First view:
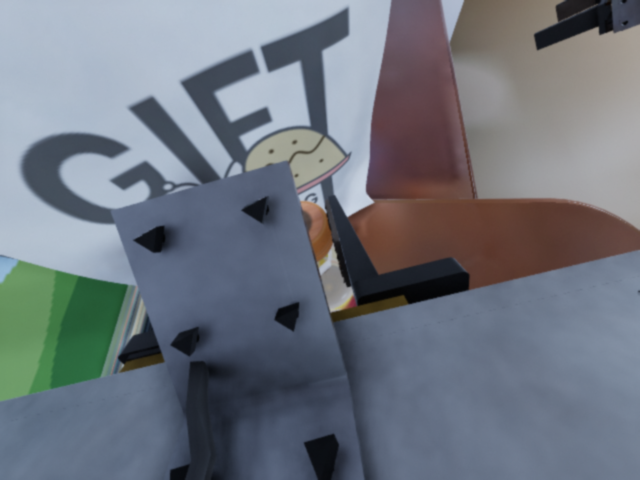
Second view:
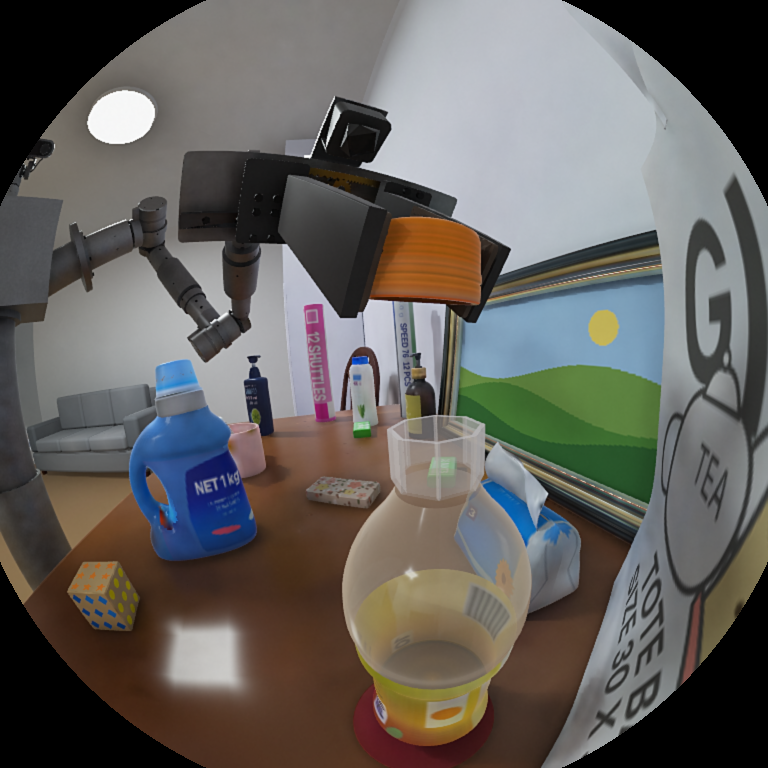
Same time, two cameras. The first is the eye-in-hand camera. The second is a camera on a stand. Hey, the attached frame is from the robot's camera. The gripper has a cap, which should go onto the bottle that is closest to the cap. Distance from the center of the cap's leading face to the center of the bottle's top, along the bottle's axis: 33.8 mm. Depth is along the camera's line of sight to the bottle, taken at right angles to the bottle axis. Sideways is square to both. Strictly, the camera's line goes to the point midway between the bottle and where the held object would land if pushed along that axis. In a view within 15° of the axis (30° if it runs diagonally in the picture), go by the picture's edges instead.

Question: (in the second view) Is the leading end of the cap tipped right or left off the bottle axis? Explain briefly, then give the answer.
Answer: Leading end at (419, 300)
10 mm back along its center line: (421, 263)
If it were straight, that would be at (416, 264)
The difference has a component of 5.0 px right
At about 3.75 px/mm, that's 5.0 / 3.75 = 1.3 mm
Its back end leans asin(1.3 / 10) = 7° that way, so its leading end points left
=> left
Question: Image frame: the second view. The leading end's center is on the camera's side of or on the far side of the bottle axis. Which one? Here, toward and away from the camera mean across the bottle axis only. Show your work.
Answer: The second view: leading end at (419, 300), bottle at (436, 427)
The first view: leading end at (306, 240), bottle at (312, 253)
Let g be the gap along the axis, d the offset away from the second view's camera, and s the offset to the right in the second view
s ≈ -2.2 mm
In the second view it looks 33.0 mm out along the axis: 0.96 g + 0.29 d = 33.0
In the first view it looks -0.1 mm across the axis (right is positive): -0.78 d - 0.63 s = -0.1
Solving: g = 33.8 mm, d = 1.9 mm
=> far side
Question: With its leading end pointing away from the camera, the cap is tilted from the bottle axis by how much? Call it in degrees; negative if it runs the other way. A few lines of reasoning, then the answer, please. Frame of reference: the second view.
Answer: Leading end at (419, 300)
10 mm back along its center line: (421, 263)
If it were straight, that would be at (416, 264)
The difference has a component of 1.0 px towards the camera
At about 0.97 px/mm, that's 1.0 / 0.97 = 1.0 mm
Its back end leans asin(1.0 / 10) = 6° that way, so its leading end points away from the camera
=> 6
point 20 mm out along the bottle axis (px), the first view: (308, 243)
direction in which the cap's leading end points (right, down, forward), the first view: [0.19, 0.48, 0.86]
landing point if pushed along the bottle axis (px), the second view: (428, 425)
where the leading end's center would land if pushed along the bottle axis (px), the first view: (314, 256)
